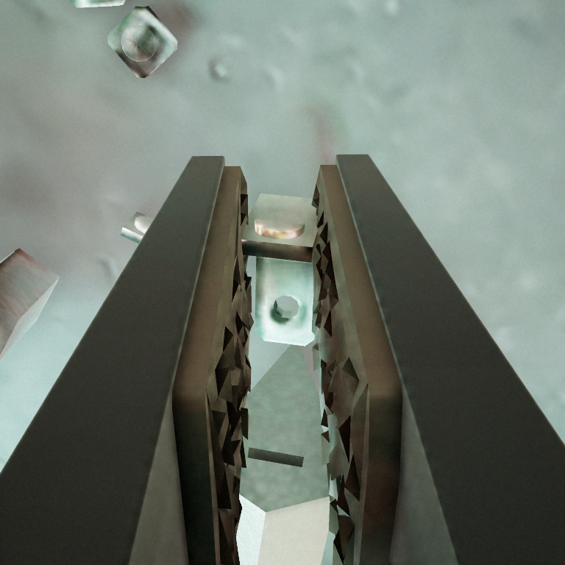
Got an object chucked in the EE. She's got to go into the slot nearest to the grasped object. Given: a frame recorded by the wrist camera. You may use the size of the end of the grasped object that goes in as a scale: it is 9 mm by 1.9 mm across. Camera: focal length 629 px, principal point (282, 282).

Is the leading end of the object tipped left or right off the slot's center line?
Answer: right

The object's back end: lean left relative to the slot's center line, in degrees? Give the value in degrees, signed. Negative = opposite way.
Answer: 5

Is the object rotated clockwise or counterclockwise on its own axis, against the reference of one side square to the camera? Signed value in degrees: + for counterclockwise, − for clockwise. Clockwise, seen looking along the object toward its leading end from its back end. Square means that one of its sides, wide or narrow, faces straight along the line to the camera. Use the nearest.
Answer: -8

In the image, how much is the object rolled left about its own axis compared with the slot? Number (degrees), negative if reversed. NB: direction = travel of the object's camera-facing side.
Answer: 3

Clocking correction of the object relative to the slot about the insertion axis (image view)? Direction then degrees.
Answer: CCW 3 deg

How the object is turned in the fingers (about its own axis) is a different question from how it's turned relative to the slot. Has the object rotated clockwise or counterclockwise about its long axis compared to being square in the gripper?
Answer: clockwise

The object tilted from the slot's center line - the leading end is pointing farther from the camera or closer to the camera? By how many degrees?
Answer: farther, 1°

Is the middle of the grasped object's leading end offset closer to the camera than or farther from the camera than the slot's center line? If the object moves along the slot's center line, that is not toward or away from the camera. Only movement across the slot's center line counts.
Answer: closer

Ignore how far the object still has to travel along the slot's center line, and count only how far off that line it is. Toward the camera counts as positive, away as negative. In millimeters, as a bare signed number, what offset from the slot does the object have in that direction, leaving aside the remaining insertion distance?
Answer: 3
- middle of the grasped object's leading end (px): (285, 339)
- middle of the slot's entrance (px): (275, 457)
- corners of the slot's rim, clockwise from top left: (248, 447), (303, 457), (302, 467), (246, 457)
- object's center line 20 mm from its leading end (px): (291, 213)
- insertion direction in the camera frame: [-0.12, 0.88, 0.46]
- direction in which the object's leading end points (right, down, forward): [-0.04, 0.88, 0.48]
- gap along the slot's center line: 26 mm
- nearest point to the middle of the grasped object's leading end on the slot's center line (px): (295, 329)
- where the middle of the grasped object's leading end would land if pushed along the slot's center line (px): (266, 470)
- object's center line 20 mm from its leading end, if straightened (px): (304, 213)
